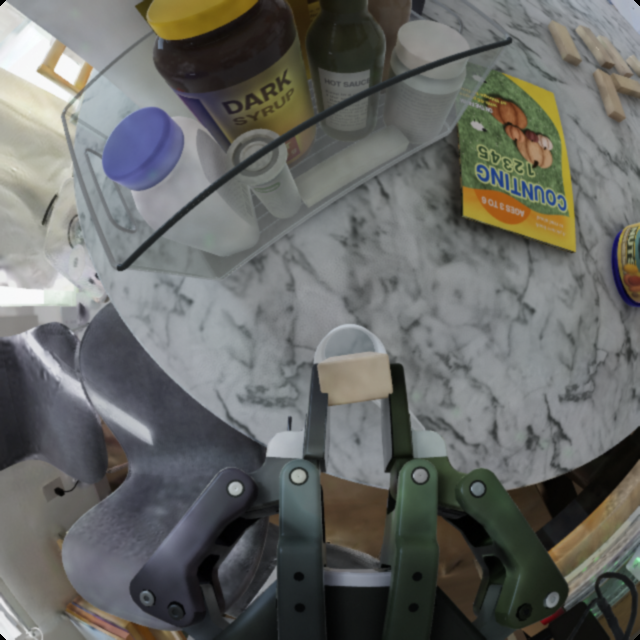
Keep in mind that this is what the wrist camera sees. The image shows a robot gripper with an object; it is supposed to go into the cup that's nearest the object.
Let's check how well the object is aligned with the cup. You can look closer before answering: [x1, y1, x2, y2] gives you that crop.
[290, 290, 480, 480]
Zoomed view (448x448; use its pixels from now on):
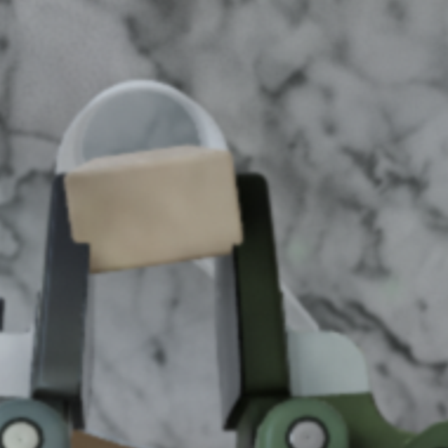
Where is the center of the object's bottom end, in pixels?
[145, 182]
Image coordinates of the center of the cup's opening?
[143, 173]
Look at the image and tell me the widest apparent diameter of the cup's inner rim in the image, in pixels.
166 px
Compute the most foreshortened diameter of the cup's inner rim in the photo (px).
162 px
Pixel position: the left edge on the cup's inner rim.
[60, 172]
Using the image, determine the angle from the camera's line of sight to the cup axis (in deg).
10 degrees
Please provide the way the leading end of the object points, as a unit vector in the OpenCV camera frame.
[0.08, 0.09, 0.99]
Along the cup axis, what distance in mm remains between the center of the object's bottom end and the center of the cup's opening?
Can't tell exactly from nearly end-on: probably 9 to 29 mm. A side view would help.
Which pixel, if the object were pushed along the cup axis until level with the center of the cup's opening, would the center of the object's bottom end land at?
[144, 172]
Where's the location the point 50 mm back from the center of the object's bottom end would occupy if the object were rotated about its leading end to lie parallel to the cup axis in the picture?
[150, 235]
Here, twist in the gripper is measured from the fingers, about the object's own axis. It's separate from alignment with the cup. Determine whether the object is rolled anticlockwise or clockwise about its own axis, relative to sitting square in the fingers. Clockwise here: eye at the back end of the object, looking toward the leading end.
anticlockwise
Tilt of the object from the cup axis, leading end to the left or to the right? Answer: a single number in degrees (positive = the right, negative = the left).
0
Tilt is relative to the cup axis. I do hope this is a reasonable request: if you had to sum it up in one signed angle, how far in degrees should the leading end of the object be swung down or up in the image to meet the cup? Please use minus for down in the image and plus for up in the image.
+8°
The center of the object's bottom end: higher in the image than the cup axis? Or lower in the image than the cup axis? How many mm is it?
0 mm
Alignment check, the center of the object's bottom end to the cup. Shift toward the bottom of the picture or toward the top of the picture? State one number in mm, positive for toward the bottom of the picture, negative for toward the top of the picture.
0
